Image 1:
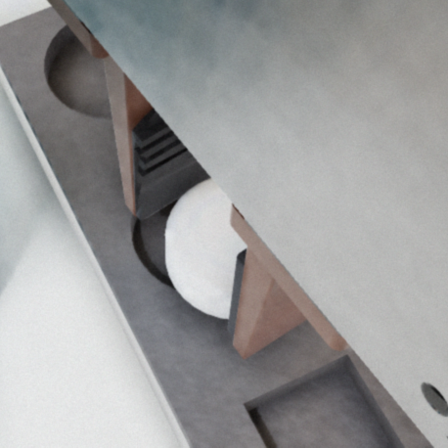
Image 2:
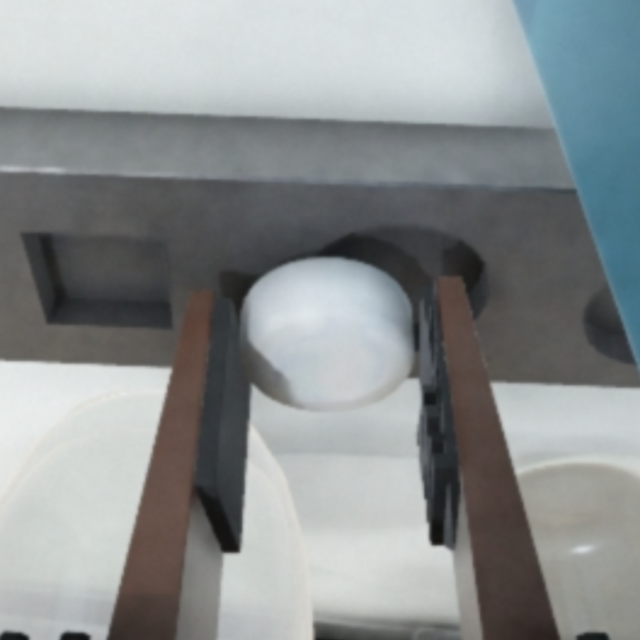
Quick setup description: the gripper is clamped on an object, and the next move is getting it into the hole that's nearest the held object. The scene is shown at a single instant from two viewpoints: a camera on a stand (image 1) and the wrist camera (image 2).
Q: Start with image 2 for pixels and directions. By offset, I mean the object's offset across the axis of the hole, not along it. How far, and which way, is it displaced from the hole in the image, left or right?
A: 12 mm left
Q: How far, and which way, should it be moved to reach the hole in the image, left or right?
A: 12 mm right
